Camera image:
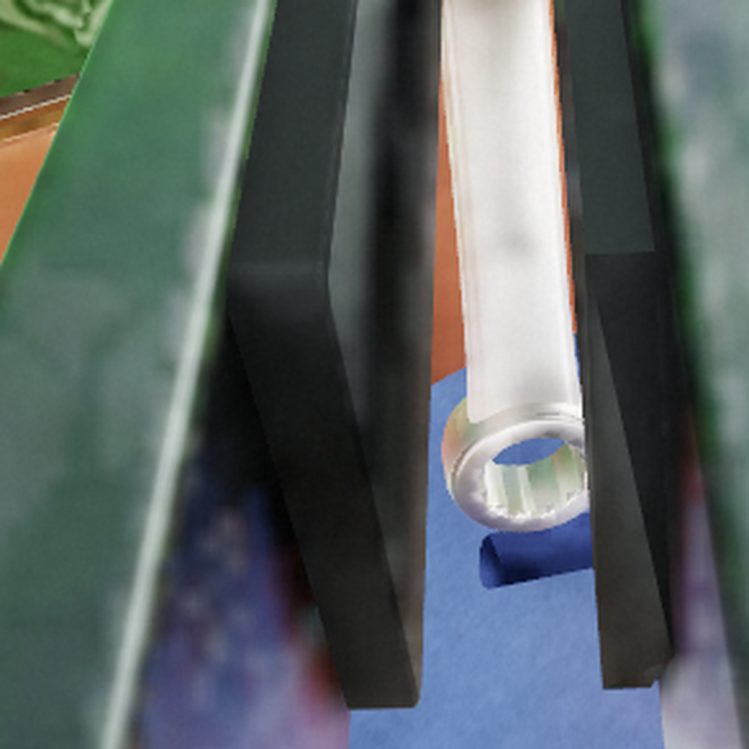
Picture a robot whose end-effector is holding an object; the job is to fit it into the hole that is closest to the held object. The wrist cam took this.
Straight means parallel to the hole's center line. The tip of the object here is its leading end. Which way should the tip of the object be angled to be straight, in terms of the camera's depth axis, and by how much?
Toward the camera, 8.2°
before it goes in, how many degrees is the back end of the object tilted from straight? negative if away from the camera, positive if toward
+8.2°
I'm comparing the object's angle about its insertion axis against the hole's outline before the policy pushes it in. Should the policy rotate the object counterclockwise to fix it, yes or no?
No.
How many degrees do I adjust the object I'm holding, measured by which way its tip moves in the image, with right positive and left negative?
11.3°
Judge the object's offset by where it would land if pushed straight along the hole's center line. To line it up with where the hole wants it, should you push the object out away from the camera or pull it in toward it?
Push out
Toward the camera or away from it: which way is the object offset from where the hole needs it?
Toward
